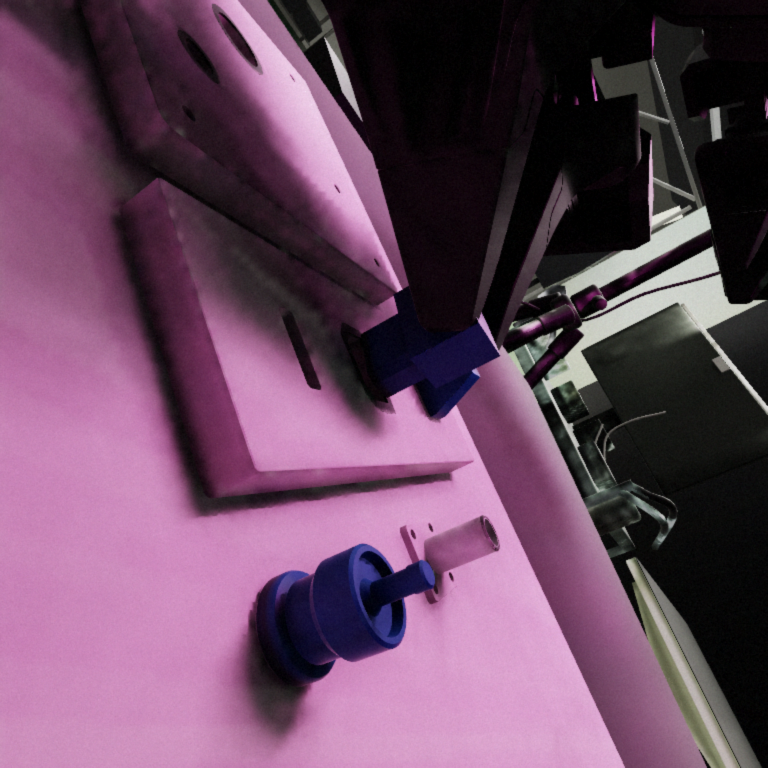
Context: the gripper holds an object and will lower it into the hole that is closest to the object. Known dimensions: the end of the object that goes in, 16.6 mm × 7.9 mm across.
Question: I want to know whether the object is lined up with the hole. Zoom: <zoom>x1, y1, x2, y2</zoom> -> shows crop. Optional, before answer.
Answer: <zoom>310, 310, 430, 430</zoom>
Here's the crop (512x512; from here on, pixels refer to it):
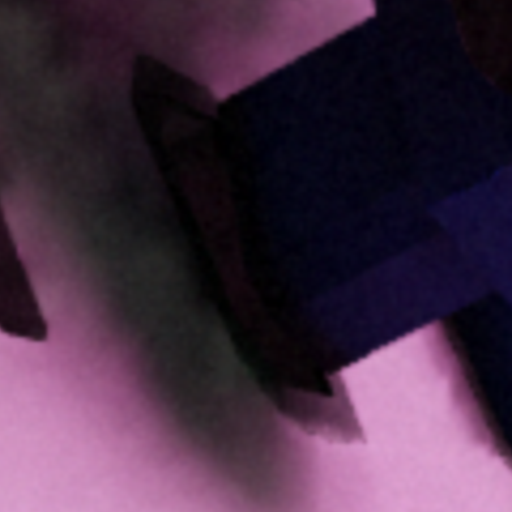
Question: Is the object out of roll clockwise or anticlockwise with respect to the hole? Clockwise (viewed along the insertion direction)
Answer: clockwise
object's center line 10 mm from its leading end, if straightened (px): [426, 136]
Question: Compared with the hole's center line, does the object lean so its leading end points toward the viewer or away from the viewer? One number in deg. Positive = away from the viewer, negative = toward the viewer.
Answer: 0
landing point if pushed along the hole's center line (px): [234, 243]
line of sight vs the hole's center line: 71°
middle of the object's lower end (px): [268, 224]
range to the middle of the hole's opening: 12.4 cm
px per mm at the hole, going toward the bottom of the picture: 18.3
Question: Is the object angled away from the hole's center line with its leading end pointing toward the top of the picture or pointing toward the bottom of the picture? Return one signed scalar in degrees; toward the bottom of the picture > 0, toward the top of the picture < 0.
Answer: -1
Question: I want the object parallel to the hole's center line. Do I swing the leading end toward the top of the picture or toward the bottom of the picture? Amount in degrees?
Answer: 1° down
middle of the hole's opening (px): [238, 242]
